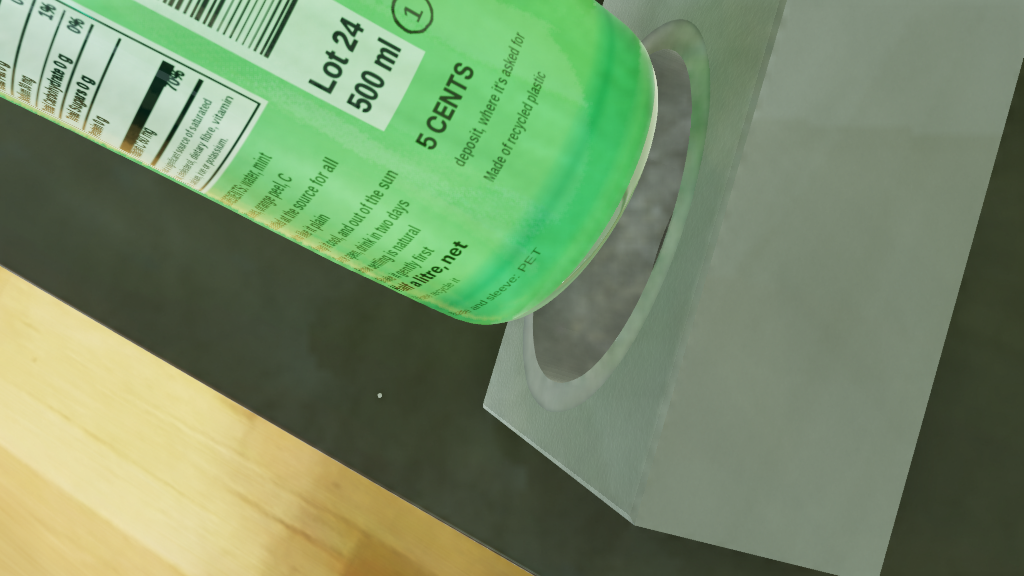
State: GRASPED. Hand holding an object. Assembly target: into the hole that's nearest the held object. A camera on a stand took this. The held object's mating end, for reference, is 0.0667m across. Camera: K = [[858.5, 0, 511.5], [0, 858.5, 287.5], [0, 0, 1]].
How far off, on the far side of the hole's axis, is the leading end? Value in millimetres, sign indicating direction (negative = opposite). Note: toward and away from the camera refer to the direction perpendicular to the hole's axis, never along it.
4.4

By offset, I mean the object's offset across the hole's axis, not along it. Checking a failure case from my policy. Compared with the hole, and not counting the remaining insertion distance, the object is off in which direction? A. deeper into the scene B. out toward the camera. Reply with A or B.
A

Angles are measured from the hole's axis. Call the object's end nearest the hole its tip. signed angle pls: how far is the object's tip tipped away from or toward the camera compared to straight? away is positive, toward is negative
+10°

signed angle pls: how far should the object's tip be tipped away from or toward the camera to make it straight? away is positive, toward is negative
-10°

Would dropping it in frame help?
Yes

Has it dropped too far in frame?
No

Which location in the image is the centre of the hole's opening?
(601, 217)

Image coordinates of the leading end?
(560, 189)

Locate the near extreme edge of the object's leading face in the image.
(628, 217)

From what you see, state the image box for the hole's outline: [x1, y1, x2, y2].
[532, 49, 691, 382]

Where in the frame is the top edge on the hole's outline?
(660, 49)

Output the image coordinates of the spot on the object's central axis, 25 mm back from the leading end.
(459, 129)

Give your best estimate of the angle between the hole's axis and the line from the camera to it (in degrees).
71

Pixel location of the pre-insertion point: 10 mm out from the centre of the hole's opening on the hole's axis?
(556, 201)

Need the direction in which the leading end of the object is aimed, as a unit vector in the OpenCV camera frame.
[0.80, 0.41, 0.43]

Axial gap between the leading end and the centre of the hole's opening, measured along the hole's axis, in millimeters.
8.7 mm

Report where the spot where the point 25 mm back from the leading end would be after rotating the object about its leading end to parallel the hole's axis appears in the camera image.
(445, 149)

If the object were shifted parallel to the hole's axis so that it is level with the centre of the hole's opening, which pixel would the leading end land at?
(598, 202)
